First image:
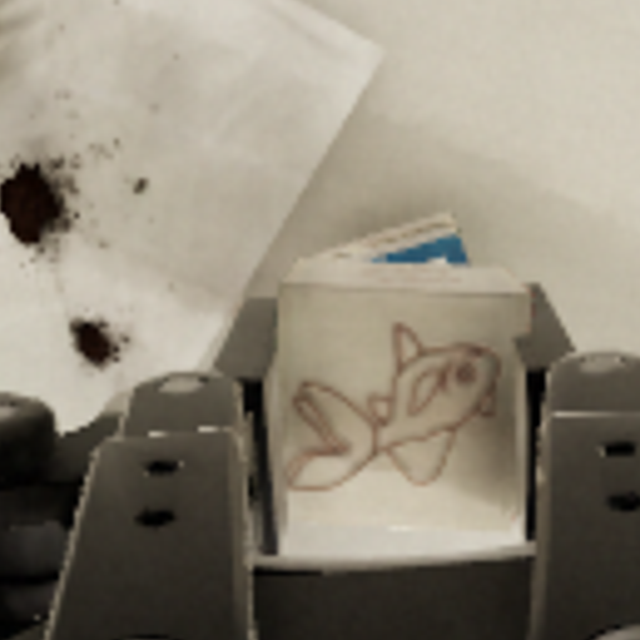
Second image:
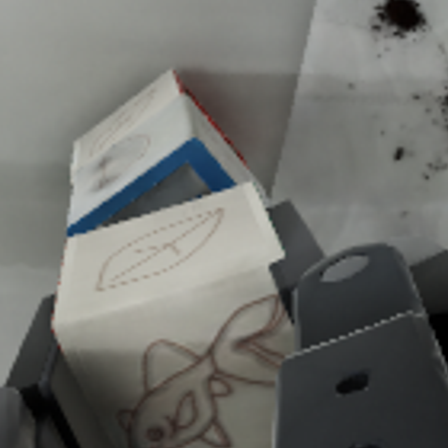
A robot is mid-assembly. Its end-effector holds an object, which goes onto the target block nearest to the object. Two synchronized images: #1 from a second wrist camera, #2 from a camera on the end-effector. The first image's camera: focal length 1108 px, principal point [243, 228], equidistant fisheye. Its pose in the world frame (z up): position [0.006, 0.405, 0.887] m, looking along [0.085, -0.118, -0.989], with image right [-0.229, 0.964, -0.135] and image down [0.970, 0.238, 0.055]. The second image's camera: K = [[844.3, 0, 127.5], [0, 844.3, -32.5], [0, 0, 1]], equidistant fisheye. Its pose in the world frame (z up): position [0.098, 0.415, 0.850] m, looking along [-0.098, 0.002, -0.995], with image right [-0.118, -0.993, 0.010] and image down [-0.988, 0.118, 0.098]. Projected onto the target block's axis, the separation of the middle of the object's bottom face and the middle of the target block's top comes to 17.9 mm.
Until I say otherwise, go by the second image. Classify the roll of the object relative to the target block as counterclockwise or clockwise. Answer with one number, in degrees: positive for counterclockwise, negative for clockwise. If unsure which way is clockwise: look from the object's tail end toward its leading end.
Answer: -20
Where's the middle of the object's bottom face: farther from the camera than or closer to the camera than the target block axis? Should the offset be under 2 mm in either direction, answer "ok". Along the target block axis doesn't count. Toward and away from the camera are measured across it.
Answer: ok
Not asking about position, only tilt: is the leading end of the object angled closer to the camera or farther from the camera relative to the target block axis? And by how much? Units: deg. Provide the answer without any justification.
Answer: 1° farther
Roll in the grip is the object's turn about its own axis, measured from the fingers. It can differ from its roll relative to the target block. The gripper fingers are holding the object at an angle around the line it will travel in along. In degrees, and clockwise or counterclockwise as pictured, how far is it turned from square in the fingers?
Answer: 6 degrees, clockwise
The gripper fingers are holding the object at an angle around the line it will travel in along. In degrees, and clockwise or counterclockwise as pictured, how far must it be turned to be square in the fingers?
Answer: 6 degrees, counterclockwise
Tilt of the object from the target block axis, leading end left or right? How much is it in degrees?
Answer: 1° right
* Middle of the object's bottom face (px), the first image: [397, 364]
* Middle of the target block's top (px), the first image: [397, 345]
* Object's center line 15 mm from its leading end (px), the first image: [398, 386]
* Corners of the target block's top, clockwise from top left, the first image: [281, 286], [460, 230], [511, 403], [335, 455]
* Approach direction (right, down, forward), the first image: [0.13, -0.05, 0.99]
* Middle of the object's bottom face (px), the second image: [186, 289]
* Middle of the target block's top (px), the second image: [178, 243]
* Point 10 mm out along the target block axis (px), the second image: [182, 267]
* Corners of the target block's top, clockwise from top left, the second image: [61, 231], [197, 133], [292, 251], [161, 342]
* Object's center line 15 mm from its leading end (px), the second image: [193, 335]
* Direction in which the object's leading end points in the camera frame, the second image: [0.00, -0.08, 1.00]
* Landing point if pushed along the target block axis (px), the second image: [179, 244]
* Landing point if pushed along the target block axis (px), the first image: [397, 344]
